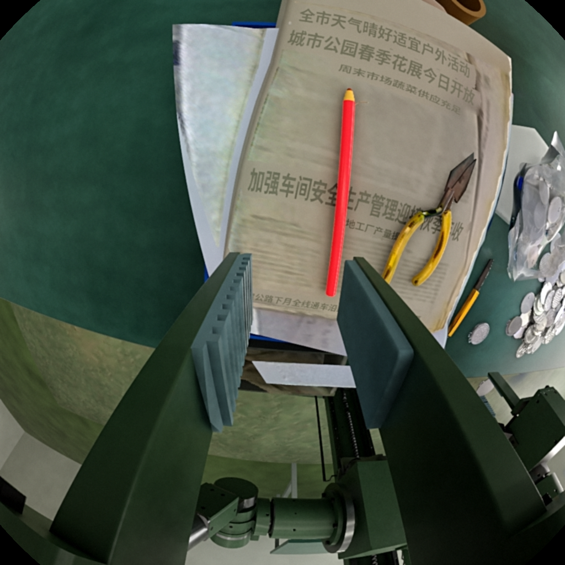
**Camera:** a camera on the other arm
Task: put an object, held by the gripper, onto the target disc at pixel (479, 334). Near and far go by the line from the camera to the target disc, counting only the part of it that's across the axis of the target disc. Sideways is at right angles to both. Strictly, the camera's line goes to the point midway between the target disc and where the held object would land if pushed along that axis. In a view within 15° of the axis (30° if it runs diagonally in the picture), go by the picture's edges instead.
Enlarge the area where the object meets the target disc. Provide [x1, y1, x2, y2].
[400, 310, 520, 430]
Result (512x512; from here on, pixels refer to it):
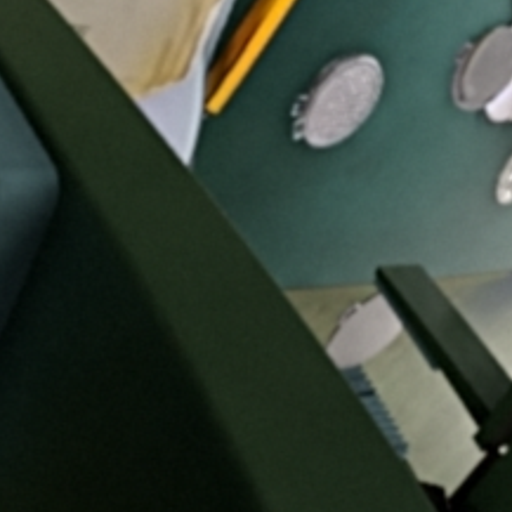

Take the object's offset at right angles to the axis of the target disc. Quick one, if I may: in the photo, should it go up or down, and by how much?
Up, 44.2 mm

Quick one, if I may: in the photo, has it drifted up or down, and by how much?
Down, 44.2 mm

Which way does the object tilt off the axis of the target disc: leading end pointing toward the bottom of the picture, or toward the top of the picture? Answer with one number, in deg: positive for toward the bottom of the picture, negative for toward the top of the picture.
-1

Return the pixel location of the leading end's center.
(367, 324)

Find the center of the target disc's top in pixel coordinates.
(338, 106)

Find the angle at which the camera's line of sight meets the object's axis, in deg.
64 degrees

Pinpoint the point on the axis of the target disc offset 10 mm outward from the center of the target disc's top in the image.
(352, 120)

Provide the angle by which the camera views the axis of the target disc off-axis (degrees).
55 degrees

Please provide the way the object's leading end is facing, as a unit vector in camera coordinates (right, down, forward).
[0.02, -0.42, 0.91]

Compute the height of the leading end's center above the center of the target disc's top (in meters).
0.0788 m

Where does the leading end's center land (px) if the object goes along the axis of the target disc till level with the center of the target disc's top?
(268, 192)
